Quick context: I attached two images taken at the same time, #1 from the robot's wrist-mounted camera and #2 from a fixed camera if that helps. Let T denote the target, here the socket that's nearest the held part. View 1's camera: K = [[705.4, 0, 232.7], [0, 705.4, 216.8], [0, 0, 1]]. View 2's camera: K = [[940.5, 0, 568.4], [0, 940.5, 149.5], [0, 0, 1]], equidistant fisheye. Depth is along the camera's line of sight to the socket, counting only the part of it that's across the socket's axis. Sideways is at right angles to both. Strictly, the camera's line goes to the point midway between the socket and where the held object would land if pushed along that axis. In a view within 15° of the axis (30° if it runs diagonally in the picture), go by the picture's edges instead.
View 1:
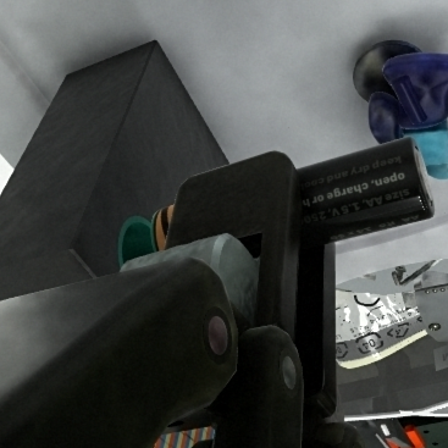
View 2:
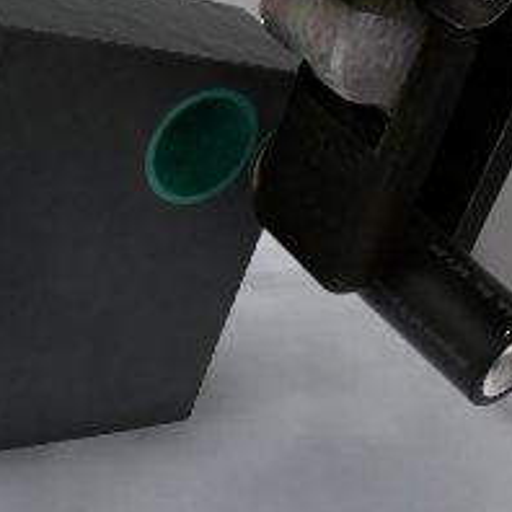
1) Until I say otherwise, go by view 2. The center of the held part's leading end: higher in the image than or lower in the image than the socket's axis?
Higher
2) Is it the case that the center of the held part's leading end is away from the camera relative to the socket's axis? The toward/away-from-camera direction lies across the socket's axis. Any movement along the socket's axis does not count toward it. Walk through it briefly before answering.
View 2: leading end at [281, 153], socket at [202, 147]
View 1: leading end at [162, 246], socket at [146, 263]
Let g be the gap along the axis, d the offset away from view 2's camera, and s the offset downward in view 2
s ≈ -7.7 mm
In view 2 it looks 9.2 mm out along the axis: 0.71 g + 0.7 d + 0.03 s = 9.2
In view 1 it looks -2.4 mm across the axis (down is positive): -0.98 d - 0.2 s = -2.4
Solving: g = 9.3 mm, d = 4.0 mm
So: Yes
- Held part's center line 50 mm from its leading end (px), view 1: [420, 176]
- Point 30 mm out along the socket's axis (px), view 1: [278, 229]
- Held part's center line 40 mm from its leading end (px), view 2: [456, 315]
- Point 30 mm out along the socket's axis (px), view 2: [316, 260]
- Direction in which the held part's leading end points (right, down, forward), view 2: [-0.72, -0.52, 0.46]
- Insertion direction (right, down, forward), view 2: [-0.73, -0.50, 0.46]
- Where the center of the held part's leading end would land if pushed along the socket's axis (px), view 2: [249, 124]
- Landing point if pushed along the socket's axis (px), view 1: [122, 256]
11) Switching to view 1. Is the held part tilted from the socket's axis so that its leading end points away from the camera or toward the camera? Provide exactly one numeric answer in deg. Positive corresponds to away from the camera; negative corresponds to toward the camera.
-1
